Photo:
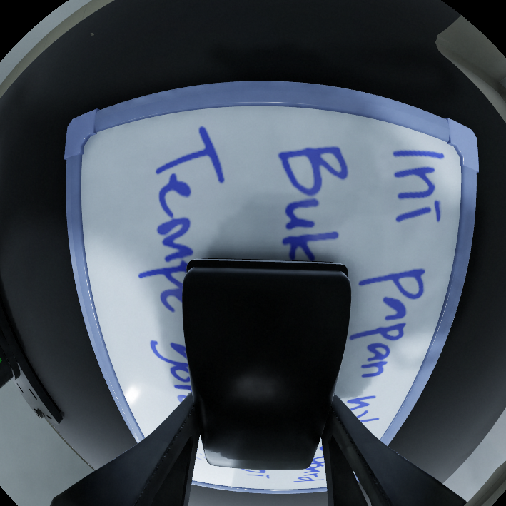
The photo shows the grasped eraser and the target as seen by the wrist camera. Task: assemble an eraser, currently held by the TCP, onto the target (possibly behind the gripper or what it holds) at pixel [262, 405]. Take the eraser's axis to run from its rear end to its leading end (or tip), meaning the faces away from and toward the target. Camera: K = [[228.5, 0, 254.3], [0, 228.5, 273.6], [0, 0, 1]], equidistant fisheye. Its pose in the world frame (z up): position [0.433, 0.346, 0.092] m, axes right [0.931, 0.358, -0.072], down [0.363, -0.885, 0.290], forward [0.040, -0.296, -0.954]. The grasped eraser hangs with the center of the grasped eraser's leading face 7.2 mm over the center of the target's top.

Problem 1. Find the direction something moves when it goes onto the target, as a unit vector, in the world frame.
[0.00, 0.00, -1.00]

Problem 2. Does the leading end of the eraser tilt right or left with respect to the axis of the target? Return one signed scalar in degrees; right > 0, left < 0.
-1

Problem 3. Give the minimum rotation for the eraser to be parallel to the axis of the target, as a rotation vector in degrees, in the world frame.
[5, 1, 0]

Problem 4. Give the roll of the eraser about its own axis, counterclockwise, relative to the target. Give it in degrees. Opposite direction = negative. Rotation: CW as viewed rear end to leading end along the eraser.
1

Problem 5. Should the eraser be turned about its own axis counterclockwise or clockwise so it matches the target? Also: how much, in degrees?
clockwise, 1°

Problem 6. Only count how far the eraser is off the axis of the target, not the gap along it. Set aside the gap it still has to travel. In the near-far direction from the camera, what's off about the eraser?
It's too near the camera.

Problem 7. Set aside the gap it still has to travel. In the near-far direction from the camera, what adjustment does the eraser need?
Move it farther from the camera.

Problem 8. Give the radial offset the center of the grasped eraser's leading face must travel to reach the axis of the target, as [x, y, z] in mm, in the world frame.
[8.7, -22.7, 0.0]

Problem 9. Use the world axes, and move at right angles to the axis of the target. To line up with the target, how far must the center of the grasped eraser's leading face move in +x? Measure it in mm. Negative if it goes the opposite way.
8.7

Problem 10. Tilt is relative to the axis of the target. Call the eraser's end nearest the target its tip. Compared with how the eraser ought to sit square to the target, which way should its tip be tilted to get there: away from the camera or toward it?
Toward it

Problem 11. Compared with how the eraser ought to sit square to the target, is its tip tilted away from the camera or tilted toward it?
Away from the camera

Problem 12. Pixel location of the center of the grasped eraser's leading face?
[262, 383]

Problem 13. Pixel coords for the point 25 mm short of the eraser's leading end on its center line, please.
[261, 425]

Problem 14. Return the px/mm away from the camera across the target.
1.2

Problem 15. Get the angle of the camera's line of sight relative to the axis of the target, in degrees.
50°

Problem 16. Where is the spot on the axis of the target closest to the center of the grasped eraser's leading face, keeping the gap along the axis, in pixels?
[261, 415]

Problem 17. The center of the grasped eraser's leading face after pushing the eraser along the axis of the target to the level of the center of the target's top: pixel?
[263, 372]
